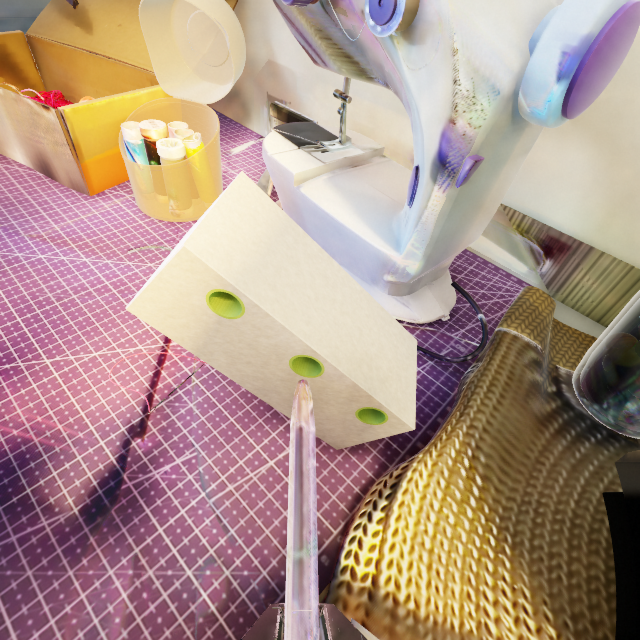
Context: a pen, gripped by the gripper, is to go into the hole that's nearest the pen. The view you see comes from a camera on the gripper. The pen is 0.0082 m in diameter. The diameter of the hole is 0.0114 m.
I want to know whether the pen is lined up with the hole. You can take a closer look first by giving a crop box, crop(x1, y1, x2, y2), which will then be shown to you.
crop(250, 310, 400, 460)
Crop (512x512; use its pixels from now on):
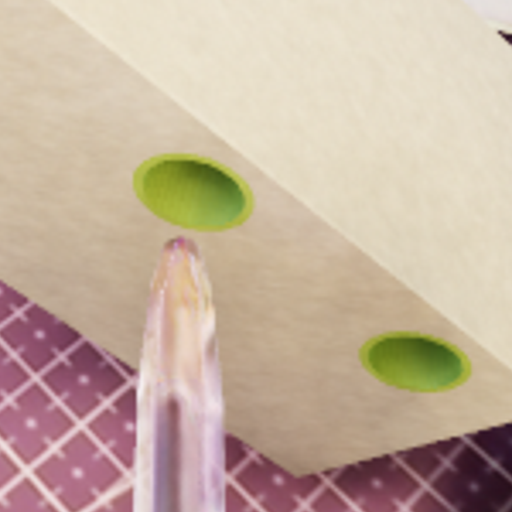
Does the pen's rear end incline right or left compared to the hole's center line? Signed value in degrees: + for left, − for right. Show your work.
Leading end at [180, 237]
20 mm back along its center line: [179, 418]
If it were straight, that would be at [132, 408]
The difference has a component of 48.5 px right
At about 10.51 px/mm, that's 48.5 / 10.51 = 4.6 mm
Its rear end leans asin(4.6 / 20) = 13° that way, so its leading end points left
Final answer: -13
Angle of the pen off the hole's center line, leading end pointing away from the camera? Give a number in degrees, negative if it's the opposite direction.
-2
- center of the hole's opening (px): [193, 193]
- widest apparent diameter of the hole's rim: 105 px
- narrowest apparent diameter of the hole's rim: 62 px
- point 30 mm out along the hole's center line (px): [121, 448]
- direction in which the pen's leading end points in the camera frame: [-0.03, -0.76, 0.65]
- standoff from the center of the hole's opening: 5.9 mm
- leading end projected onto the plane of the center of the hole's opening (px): [193, 193]
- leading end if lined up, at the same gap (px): [181, 237]
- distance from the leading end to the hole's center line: 0.0 mm
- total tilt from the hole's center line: 13°
